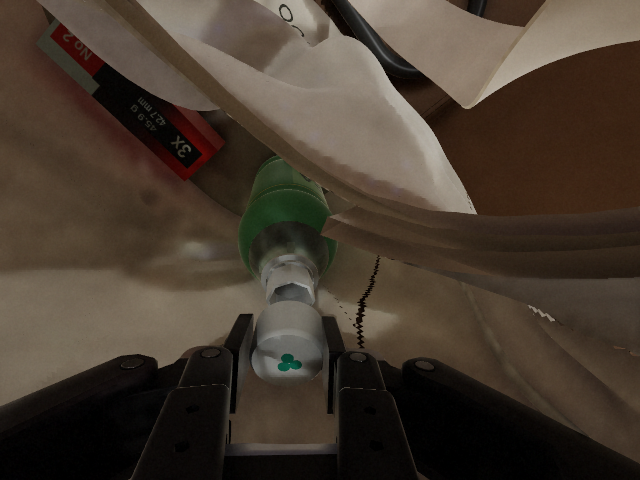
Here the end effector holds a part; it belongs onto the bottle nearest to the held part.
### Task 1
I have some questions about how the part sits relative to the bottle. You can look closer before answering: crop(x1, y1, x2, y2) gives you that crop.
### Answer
crop(220, 250, 370, 400)
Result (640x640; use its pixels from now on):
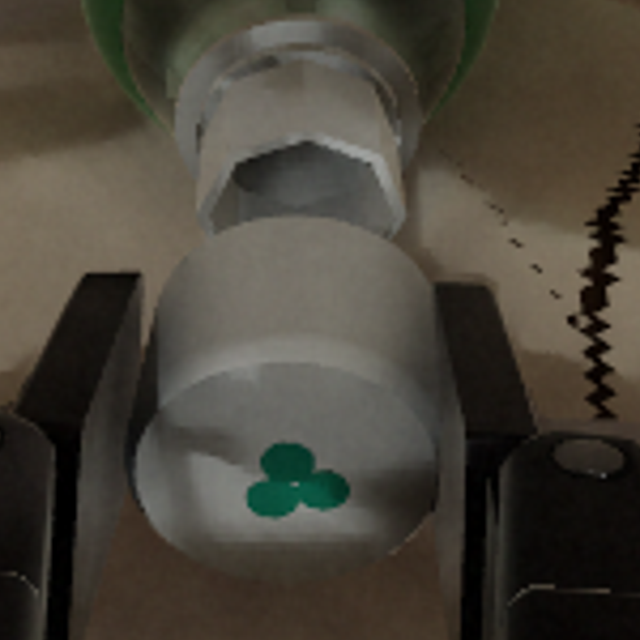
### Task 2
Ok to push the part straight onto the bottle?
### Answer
Not yet. Tilt the part's rear end 3.9 degrees right and 2.3 degrees away from the camera, pivoting on its leading end. Then push it straight on.
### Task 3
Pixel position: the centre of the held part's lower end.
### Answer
(298, 333)
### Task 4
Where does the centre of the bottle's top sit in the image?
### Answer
(301, 216)
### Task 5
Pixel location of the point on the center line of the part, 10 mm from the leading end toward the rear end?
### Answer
(292, 404)
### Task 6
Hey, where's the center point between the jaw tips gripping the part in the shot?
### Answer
(293, 370)
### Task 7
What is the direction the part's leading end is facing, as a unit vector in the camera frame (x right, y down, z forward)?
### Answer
[-0.03, -0.42, 0.90]
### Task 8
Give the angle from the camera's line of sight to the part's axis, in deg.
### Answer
41.6
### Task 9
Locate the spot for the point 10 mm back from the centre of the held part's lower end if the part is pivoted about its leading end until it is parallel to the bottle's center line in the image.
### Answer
(299, 407)
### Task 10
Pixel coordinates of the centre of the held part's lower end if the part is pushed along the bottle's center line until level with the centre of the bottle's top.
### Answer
(296, 215)
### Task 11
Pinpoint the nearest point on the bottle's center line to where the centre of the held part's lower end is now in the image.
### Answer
(304, 334)
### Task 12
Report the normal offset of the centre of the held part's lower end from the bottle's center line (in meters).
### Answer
0.001
